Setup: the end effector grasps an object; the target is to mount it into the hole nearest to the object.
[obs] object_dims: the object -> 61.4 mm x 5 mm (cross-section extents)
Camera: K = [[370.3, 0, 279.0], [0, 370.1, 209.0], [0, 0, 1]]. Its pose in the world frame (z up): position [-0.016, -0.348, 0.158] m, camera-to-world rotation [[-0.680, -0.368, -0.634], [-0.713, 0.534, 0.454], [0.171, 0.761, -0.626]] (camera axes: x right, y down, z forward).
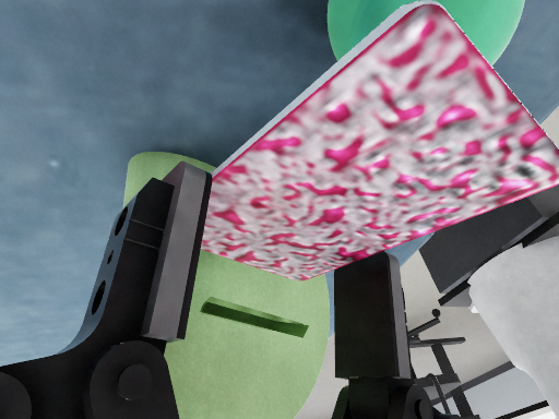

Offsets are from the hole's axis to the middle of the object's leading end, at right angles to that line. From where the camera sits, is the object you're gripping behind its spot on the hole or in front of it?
In front
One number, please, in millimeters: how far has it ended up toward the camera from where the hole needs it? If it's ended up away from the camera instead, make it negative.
+33.4 mm
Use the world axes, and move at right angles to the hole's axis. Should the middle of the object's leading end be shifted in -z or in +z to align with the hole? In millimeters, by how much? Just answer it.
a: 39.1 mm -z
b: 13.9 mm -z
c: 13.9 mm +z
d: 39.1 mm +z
c
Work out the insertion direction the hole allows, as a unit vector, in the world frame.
[0.02, 0.89, -0.47]
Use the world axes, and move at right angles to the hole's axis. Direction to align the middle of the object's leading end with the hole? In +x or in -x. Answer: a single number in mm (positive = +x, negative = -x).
-36.9
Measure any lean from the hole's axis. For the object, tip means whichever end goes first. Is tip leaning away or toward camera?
away
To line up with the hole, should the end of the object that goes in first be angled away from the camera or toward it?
toward
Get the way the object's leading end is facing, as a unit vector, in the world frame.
[-0.13, 0.96, -0.23]
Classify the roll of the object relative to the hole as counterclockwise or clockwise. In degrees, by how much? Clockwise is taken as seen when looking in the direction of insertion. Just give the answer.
clockwise, 0.3 degrees
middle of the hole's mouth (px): [261, 319]
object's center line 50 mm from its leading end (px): [351, 193]
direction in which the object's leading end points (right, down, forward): [-0.64, 0.39, 0.66]
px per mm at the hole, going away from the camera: 1.7
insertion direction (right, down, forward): [-0.72, 0.11, 0.68]
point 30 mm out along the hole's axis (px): [318, 326]
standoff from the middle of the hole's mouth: 20.5 mm
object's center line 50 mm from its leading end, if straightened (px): [369, 250]
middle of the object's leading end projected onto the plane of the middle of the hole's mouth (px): [200, 257]
